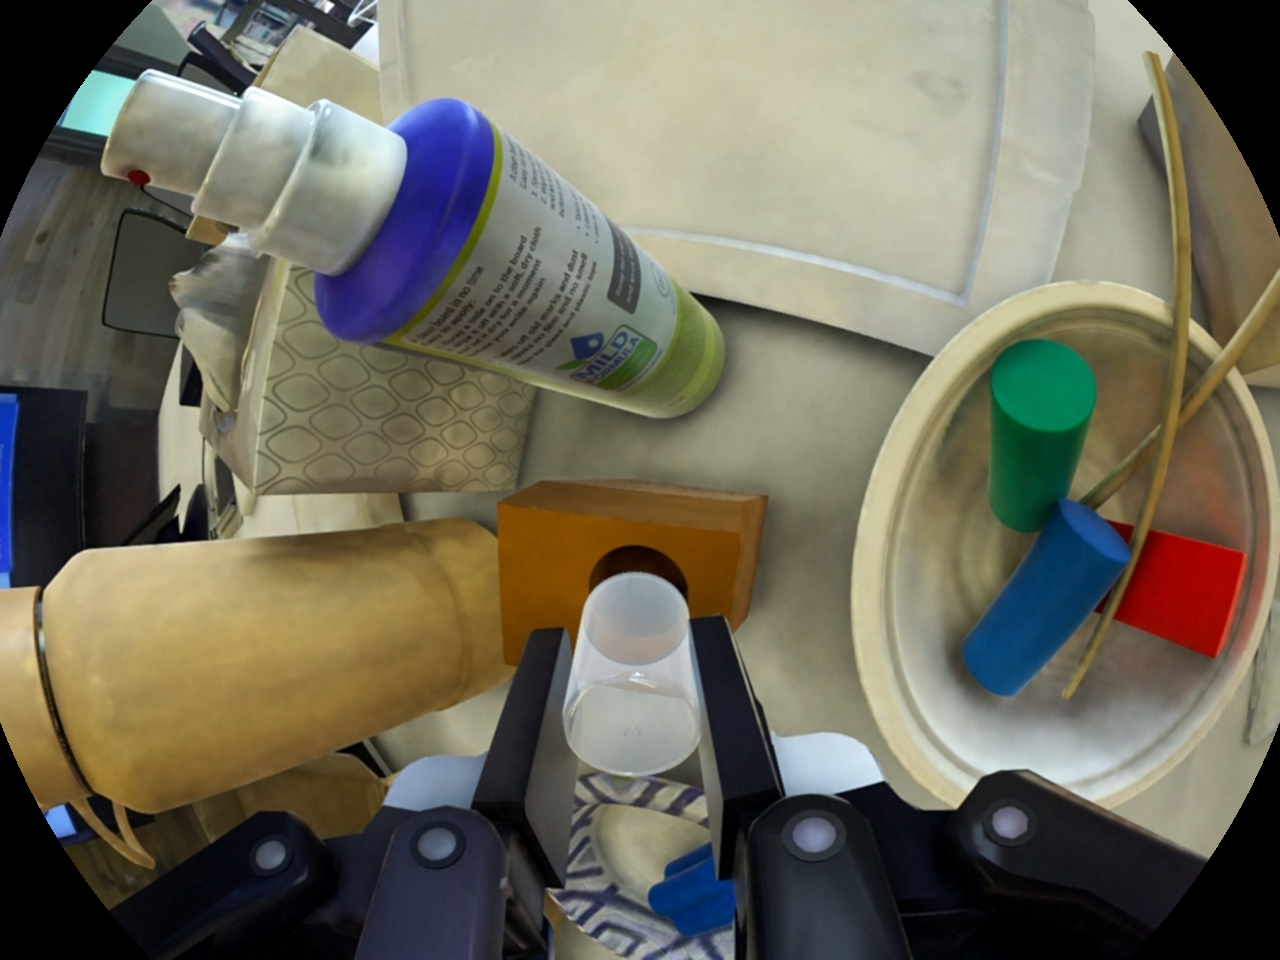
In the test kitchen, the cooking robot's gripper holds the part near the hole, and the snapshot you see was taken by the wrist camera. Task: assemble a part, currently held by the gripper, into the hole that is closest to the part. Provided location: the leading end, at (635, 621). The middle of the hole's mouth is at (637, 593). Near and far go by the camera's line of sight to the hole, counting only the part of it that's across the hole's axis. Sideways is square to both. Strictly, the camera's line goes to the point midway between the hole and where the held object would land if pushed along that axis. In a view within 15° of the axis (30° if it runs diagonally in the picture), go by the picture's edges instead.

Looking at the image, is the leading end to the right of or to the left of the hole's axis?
Right
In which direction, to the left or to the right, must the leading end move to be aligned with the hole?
Left
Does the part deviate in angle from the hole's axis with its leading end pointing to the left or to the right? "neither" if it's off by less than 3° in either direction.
Left
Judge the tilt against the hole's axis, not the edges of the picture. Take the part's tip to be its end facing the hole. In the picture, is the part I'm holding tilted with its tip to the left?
Yes
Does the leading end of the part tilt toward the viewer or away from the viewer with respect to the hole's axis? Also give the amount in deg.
Away, 5°
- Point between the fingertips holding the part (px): (632, 673)
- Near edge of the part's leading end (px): (656, 575)
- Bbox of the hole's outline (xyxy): [588, 545, 688, 636]
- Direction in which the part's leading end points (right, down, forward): [0.01, -0.18, 0.98]
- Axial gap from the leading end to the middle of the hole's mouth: 13.6 mm
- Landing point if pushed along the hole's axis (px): (647, 595)
